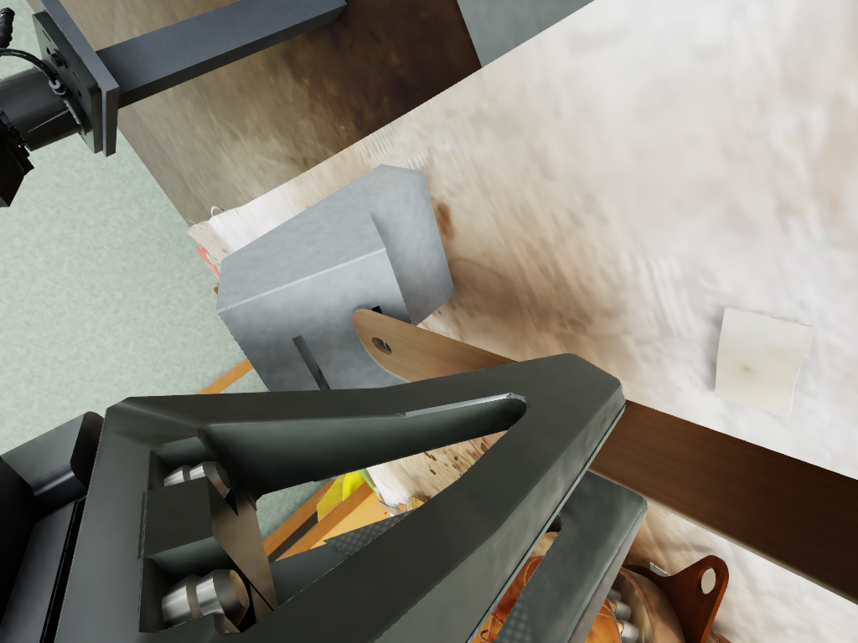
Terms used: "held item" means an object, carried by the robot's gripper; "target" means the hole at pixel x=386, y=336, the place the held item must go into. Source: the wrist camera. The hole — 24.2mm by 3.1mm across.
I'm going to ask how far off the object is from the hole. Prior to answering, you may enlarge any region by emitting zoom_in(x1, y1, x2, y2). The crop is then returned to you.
zoom_in(250, 180, 550, 480)
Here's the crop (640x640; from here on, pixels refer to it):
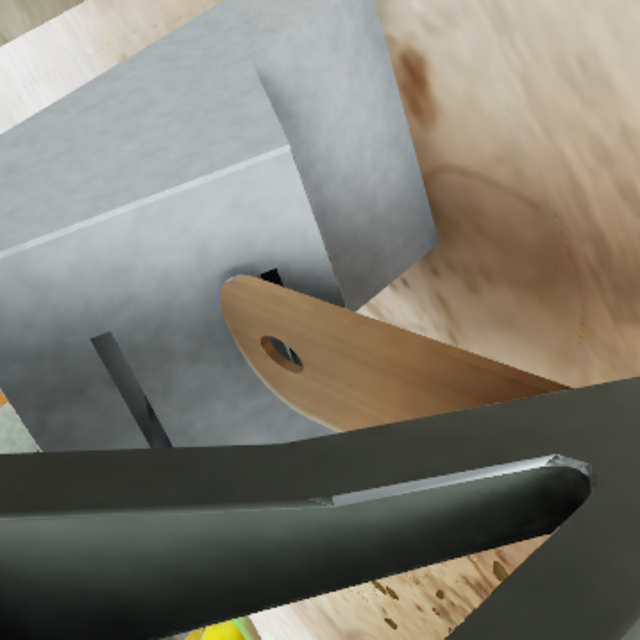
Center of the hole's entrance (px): (291, 334)
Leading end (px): (233, 329)
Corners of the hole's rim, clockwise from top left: (256, 275), (276, 267), (324, 388), (305, 395)
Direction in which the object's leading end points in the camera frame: [-0.63, -0.21, 0.75]
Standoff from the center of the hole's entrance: 2.4 mm
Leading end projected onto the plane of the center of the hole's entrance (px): (231, 319)
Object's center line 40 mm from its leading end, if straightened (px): (291, 532)
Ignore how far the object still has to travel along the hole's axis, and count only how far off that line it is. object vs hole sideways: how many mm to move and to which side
7.7 mm, right
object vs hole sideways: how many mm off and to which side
7.7 mm, left
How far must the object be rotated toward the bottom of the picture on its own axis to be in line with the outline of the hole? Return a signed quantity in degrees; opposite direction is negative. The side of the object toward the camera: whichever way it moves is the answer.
1
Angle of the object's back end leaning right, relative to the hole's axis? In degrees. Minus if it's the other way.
27
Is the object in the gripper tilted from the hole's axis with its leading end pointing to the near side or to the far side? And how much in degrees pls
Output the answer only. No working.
Far side, 12°
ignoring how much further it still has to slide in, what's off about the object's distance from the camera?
it's too close
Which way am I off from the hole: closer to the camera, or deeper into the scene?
Closer to the camera.
